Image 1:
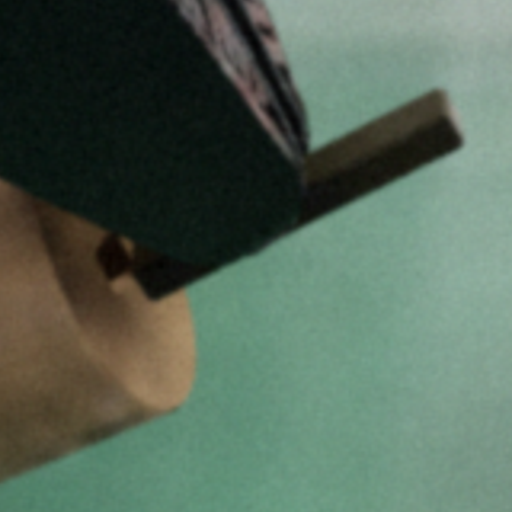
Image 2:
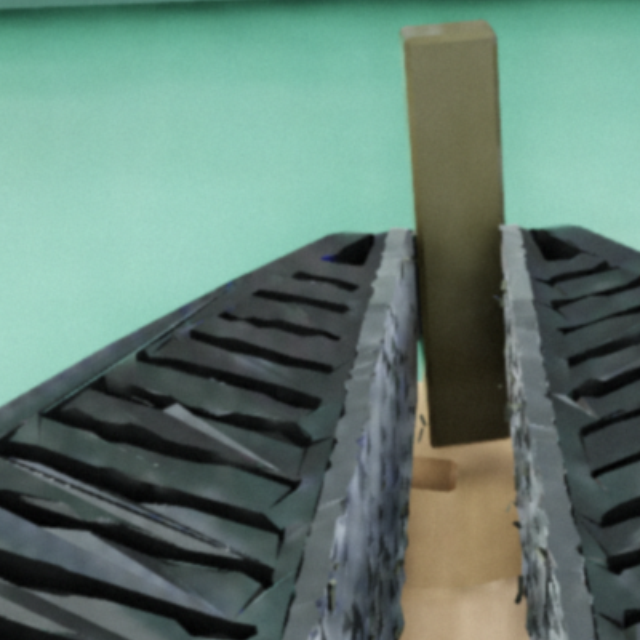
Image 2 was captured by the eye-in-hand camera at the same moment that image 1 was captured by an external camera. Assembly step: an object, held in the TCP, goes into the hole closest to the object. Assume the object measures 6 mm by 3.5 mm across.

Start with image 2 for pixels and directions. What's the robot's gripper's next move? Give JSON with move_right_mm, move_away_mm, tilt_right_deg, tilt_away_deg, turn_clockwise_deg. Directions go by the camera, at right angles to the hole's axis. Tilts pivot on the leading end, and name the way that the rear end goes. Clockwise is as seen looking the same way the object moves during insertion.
{"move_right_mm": -4.0, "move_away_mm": -0.8, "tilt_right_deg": 9, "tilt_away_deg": 2, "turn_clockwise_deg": 12}
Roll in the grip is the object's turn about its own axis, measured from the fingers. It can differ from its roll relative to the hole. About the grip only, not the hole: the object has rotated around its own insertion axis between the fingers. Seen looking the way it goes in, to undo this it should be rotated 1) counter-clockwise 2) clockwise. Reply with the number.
2
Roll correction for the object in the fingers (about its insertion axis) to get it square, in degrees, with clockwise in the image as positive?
9.6°
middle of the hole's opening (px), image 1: (115, 261)
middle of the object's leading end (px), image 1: (140, 273)
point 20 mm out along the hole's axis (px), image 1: (321, 174)
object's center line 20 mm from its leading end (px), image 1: (349, 168)
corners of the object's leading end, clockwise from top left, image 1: (129, 241), (150, 272), (151, 306), (130, 274)
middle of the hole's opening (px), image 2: (409, 471)
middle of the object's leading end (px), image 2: (469, 434)
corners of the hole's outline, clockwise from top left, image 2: (365, 450), (458, 460), (454, 492), (358, 482)
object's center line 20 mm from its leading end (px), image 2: (455, 173)
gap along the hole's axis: 3.1 mm
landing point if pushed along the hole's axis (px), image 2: (465, 471)
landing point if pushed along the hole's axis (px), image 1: (108, 287)
